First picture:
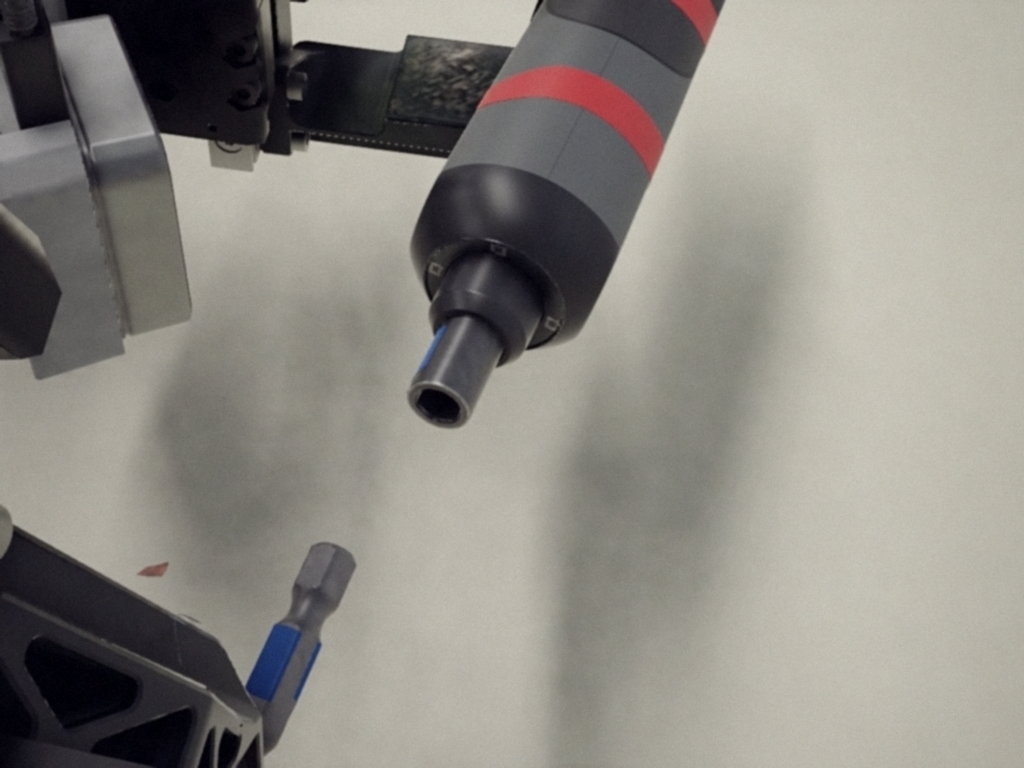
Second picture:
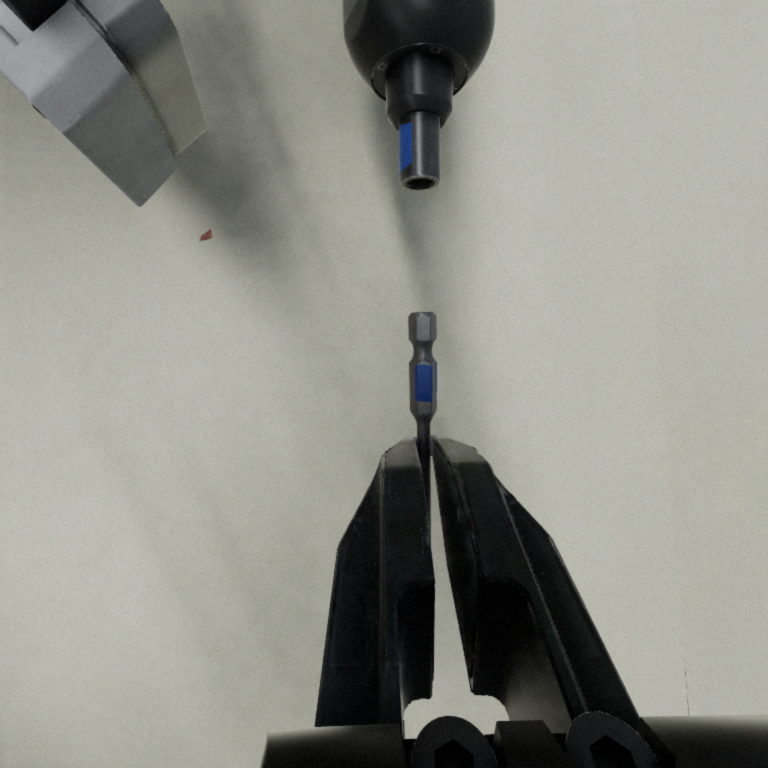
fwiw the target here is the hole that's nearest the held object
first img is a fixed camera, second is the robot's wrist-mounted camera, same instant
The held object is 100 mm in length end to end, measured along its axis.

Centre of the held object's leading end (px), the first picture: (335, 553)
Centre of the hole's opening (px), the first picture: (438, 406)
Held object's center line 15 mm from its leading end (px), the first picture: (289, 654)
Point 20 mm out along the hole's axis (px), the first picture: (386, 509)
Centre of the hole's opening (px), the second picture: (419, 184)
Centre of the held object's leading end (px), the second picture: (422, 311)
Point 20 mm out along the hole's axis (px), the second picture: (420, 264)
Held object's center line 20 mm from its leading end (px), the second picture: (423, 389)
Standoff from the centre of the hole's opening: 32.5 mm
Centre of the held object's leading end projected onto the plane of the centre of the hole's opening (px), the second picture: (421, 174)
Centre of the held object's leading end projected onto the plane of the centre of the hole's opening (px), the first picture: (427, 377)
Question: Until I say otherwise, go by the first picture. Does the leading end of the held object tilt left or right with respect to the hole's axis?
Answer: Left
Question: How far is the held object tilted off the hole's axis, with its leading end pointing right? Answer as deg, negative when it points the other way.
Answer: -3
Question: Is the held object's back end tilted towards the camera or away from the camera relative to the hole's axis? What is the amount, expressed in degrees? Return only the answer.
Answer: 3° away
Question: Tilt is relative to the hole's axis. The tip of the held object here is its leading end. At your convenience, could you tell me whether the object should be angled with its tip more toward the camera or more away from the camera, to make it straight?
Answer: Away
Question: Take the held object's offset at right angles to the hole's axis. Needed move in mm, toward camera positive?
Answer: -5.1 mm
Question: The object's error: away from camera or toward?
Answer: Toward the camera.
